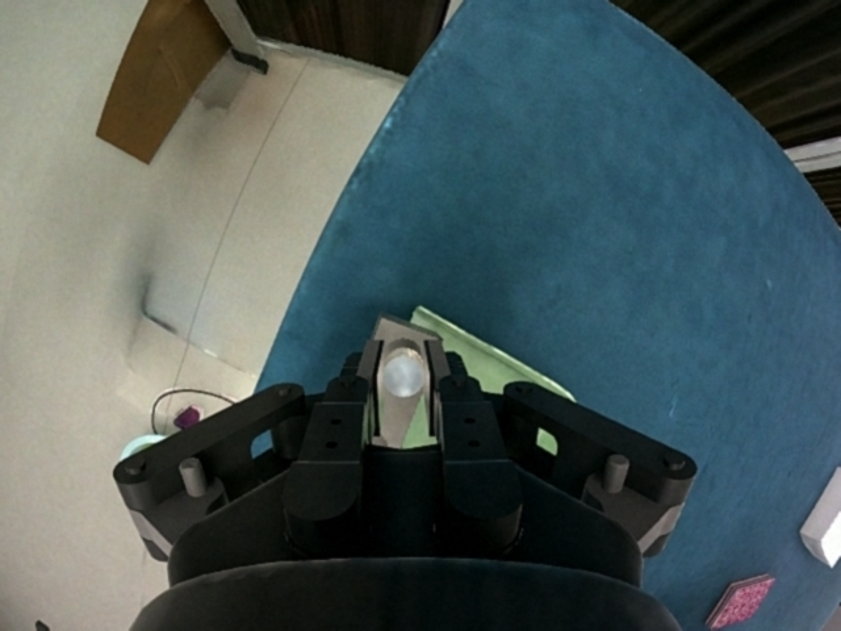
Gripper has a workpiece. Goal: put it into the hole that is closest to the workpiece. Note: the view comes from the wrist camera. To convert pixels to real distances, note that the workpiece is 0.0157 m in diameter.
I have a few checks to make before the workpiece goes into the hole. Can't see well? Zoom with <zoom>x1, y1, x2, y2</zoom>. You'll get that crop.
<zoom>320, 270, 460, 410</zoom>
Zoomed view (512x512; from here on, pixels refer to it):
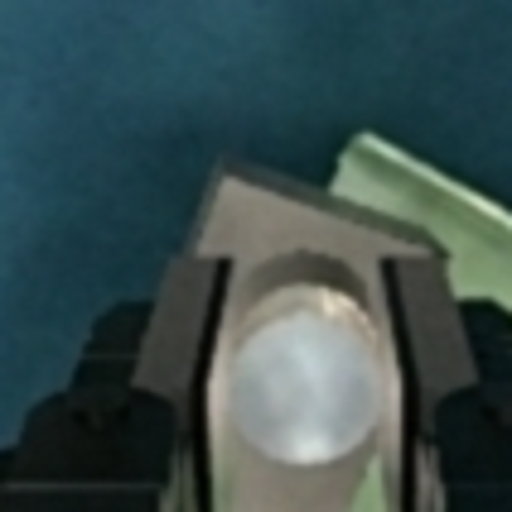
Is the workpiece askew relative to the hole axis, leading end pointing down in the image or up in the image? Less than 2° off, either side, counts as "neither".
neither
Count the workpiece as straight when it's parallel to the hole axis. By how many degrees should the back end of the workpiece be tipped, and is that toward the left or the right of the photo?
3.4°, toward the right.
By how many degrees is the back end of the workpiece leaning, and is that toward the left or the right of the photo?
3.4°, toward the left.
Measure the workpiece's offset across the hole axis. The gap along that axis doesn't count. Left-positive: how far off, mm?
1.6 mm
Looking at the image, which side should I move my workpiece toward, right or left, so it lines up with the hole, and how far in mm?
Right, 1.6 mm
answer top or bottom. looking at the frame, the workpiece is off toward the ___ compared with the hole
top
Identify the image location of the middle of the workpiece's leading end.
[303, 353]
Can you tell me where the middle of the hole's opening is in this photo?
[302, 324]
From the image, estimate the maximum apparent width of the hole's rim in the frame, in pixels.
152
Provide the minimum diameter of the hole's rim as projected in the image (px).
146
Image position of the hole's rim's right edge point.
[377, 323]
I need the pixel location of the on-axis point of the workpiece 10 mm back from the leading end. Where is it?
[304, 375]
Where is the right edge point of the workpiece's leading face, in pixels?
[376, 353]
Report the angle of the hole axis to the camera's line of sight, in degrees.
12.4
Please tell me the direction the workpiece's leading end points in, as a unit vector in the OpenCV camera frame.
[-0.04, -0.10, 0.99]
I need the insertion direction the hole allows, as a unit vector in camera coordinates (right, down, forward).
[-0.10, -0.10, 0.99]
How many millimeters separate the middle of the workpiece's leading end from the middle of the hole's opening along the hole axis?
Hard to tell from nearly end-on: about 11 to 32 mm. A side view would help.
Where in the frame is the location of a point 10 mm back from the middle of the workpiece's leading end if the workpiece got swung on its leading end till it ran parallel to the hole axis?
[310, 375]
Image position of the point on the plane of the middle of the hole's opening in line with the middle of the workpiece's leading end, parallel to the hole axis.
[289, 303]
